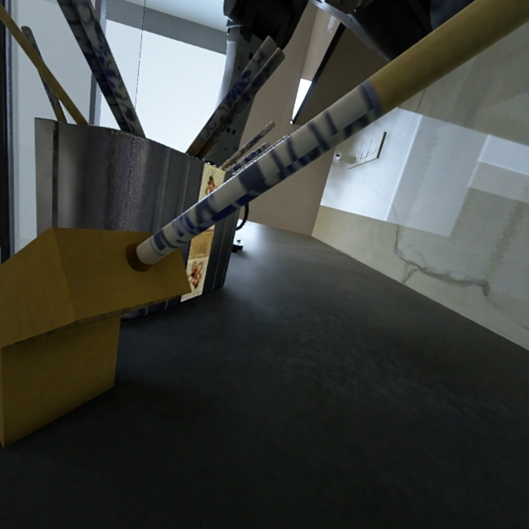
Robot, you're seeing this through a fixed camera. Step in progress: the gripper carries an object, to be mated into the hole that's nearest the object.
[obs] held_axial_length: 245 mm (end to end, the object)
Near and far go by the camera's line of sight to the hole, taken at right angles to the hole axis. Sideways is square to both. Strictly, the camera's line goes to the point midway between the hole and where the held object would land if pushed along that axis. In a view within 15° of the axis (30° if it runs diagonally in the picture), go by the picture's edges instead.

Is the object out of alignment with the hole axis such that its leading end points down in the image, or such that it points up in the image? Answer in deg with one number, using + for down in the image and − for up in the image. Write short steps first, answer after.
Leading end at (145, 255)
50 mm back along its center line: (282, 162)
If it were straight, that would be at (290, 186)
The difference has a component of 26.2 px up in the image
At about 4.76 px/mm, that's 26.2 / 4.76 = 5.5 mm
Its tail end leans asin(5.5 / 50) = 6° that way, so its leading end points down in the image
Answer: 6

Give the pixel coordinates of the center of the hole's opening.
(140, 257)

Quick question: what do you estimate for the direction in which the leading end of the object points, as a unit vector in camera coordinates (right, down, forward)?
[-0.81, 0.39, 0.43]

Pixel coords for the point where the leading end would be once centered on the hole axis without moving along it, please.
(146, 254)

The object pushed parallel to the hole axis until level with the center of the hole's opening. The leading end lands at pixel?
(140, 257)
